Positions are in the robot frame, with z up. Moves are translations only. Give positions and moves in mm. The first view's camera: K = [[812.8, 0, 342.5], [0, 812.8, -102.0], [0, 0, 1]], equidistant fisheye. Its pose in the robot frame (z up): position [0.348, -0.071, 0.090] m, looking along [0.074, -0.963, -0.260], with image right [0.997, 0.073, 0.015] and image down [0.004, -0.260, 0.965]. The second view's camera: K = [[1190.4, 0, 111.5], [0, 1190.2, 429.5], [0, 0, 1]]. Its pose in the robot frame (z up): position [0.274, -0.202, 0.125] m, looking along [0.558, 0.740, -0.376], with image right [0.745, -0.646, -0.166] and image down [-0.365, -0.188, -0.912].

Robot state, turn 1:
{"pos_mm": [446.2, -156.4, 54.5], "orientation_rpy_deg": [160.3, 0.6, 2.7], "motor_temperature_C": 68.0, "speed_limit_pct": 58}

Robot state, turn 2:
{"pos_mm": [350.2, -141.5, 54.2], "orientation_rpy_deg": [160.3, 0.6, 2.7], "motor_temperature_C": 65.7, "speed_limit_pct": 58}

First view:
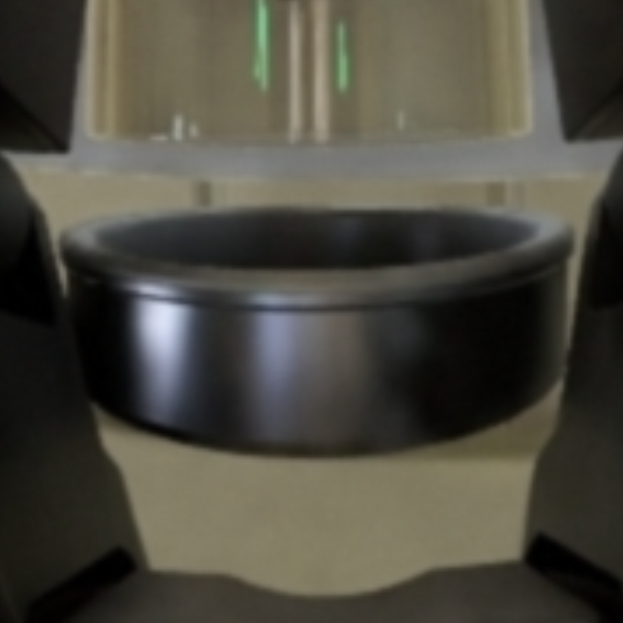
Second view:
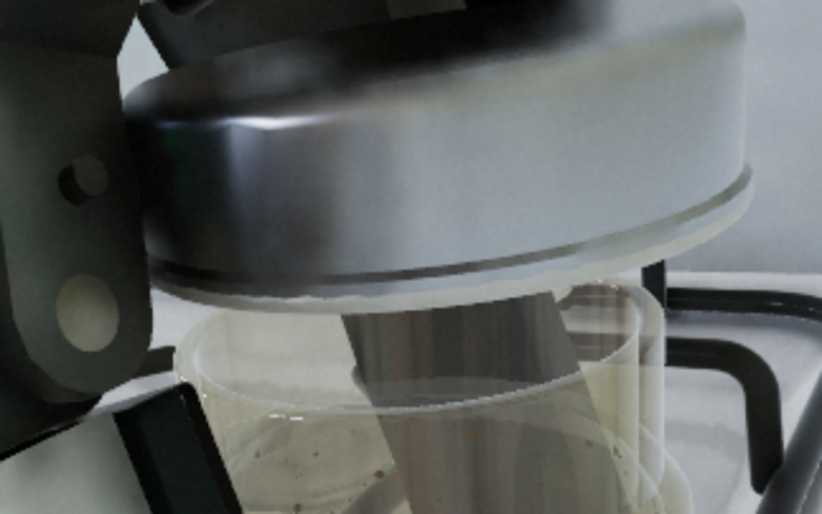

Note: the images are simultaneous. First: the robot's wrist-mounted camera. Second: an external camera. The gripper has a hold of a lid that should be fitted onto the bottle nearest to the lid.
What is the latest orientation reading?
[160.3, 0.6, 2.7]
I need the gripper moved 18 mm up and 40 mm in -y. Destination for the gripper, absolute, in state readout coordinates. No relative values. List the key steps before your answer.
Now at [350.2, -141.5, 54.2]
Move by [0.0, -40.0, 18.0]
x: 350.2 + 0.0 = 350.2
y: -141.5 - 40.0 = -181.5
z: 54.2 + 18.0 = 72.2
Answer: [350.2, -181.5, 72.2]
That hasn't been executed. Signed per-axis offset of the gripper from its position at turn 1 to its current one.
[-96.0, 14.9, -0.3]
